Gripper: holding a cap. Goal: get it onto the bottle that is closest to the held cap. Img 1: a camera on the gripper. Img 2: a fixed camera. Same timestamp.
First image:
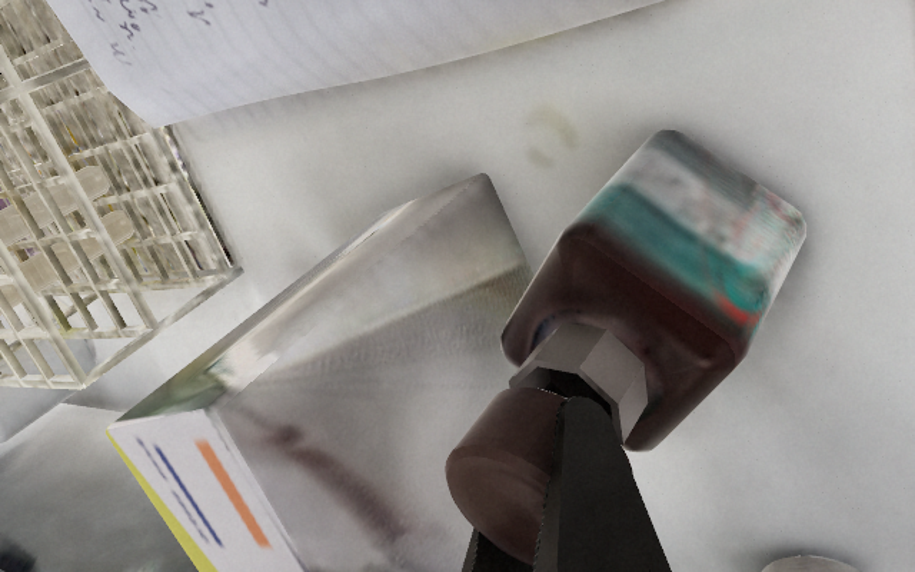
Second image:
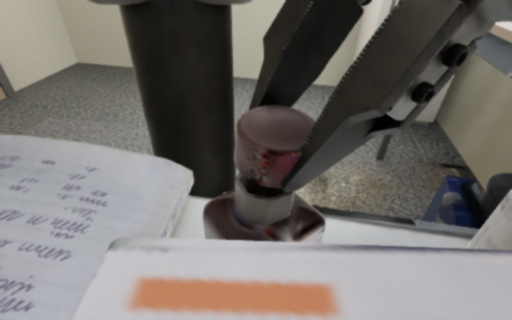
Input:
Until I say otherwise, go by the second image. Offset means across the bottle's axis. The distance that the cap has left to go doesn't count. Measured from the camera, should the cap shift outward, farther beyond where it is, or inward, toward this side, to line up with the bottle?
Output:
Inward
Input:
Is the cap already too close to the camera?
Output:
No
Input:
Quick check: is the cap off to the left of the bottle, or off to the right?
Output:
It's off to the right.
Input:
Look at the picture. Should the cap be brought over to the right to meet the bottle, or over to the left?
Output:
left
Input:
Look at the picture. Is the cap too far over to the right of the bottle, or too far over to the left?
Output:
right
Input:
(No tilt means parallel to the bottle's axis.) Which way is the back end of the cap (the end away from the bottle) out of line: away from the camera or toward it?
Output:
Toward it
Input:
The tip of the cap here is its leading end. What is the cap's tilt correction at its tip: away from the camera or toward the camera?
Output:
The tip needs 4° toward the camera.
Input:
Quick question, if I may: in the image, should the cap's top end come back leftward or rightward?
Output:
It should come back 5° leftward.
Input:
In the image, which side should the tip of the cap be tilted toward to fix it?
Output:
Right
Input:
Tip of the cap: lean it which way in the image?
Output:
Right
